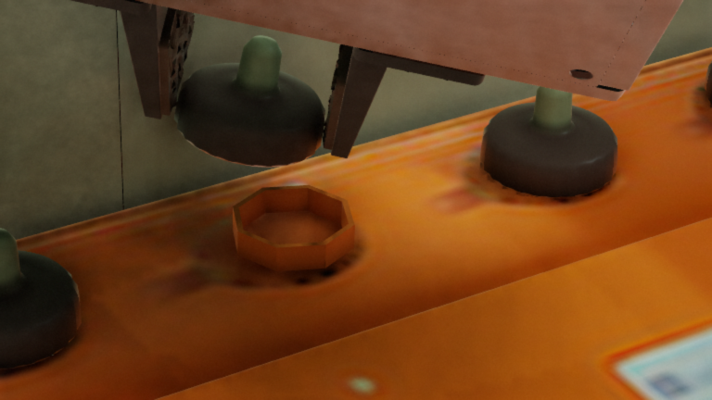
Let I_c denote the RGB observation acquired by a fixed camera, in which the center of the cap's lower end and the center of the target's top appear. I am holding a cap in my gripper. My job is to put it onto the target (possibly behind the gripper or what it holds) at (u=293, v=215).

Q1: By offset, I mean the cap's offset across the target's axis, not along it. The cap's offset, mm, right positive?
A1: -11.2 mm

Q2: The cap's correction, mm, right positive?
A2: 11.2 mm

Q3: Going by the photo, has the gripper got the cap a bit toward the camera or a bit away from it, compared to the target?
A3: A bit away from the camera, 7.4 mm.

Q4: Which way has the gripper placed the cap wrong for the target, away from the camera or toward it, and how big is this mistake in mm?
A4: Away from the camera, 7.4 mm.

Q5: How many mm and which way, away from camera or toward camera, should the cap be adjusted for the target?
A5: 7.4 mm toward the camera.

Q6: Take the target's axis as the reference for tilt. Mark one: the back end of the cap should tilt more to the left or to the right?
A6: left

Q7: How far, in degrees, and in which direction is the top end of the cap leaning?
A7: 9.3° to the right
